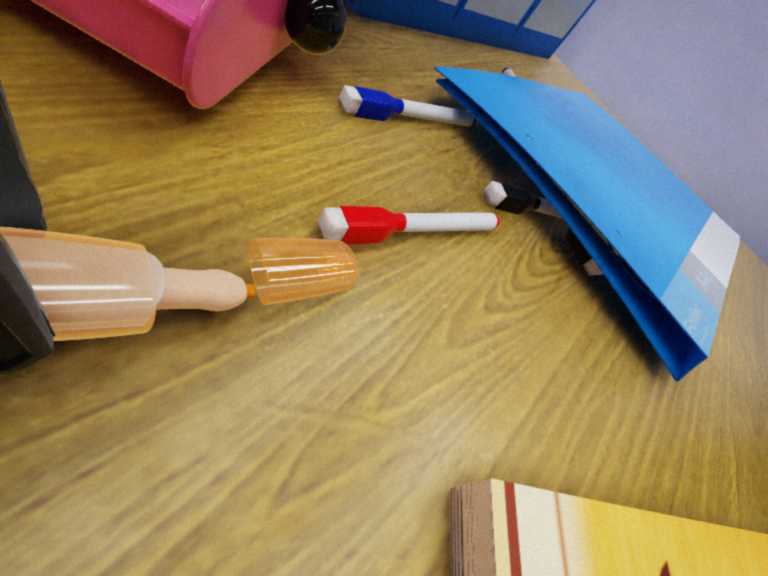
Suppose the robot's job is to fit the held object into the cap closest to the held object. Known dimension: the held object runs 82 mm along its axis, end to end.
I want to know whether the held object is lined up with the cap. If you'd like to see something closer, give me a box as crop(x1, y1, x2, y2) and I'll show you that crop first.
crop(140, 160, 360, 380)
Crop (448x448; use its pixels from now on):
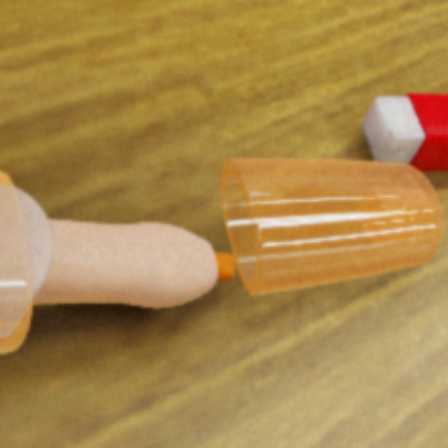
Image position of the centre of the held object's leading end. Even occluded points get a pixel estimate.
[236, 267]
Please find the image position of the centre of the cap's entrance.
[240, 225]
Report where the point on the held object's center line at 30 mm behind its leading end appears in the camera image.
[35, 261]
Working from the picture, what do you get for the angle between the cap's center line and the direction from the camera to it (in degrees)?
73.1 deg
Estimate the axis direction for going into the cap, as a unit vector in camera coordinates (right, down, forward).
[0.82, -0.10, 0.56]
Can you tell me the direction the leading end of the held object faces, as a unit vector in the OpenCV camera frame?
[0.66, 0.03, 0.75]
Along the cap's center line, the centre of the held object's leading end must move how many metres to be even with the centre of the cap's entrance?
0.0030 m
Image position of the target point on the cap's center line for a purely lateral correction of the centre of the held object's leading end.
[222, 227]
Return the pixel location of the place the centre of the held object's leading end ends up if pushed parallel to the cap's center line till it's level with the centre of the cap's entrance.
[254, 265]
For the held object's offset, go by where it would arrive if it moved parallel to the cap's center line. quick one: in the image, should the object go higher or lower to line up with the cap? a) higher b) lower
a
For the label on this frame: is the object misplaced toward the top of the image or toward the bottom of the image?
Bottom
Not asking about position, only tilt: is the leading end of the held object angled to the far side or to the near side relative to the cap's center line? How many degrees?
far side, 14.6 deg
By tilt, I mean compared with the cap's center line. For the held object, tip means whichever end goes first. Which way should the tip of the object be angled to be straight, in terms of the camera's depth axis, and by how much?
Toward the camera, 14.6°
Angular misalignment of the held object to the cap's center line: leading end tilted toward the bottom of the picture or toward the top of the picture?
down
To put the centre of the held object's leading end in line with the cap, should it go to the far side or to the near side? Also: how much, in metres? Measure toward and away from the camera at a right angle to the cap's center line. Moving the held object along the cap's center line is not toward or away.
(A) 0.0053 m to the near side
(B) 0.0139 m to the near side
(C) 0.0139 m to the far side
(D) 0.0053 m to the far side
D
